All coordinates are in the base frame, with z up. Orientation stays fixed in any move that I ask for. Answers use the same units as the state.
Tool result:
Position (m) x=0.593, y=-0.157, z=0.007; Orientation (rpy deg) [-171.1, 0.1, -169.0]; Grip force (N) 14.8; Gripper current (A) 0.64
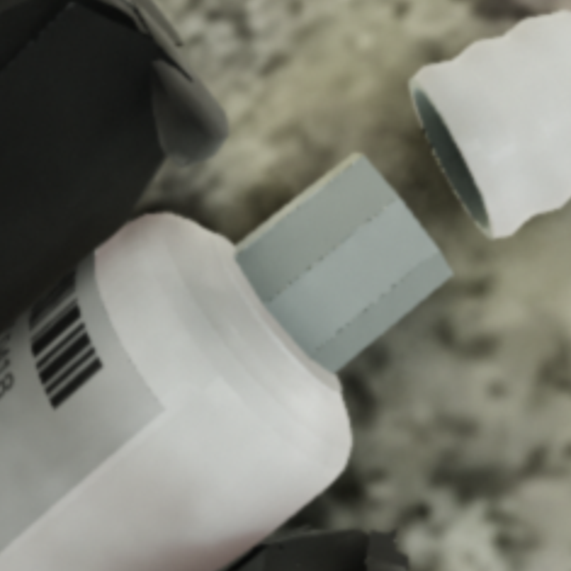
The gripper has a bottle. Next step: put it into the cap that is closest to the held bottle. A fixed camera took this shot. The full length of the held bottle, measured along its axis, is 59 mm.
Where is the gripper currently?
x=0.593, y=-0.157, z=0.007
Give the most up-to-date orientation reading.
[-171.1, 0.1, -169.0]
